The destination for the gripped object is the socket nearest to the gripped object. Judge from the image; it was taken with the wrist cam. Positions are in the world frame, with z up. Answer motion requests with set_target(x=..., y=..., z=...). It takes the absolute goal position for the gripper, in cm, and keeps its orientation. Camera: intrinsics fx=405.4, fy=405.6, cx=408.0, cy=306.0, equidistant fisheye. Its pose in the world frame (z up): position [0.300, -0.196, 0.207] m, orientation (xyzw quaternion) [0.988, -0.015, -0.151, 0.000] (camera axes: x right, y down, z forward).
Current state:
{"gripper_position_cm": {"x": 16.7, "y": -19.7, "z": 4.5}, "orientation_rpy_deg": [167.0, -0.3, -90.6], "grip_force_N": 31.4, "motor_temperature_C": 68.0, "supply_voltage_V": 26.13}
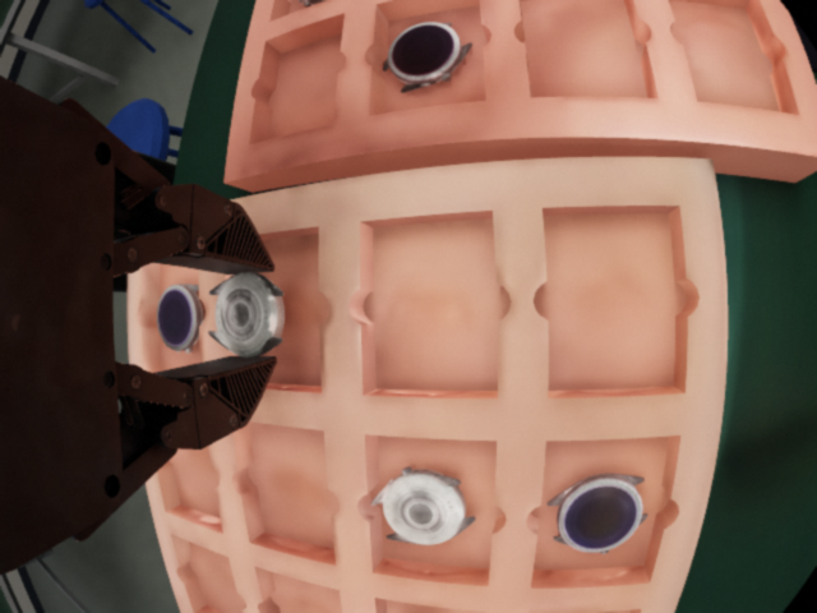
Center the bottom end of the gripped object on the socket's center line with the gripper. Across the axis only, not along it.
set_target(x=17.5, y=-19.6, z=4.5)
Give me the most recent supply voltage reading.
26.13 V
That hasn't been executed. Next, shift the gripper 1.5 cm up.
set_target(x=16.7, y=-19.7, z=6.0)
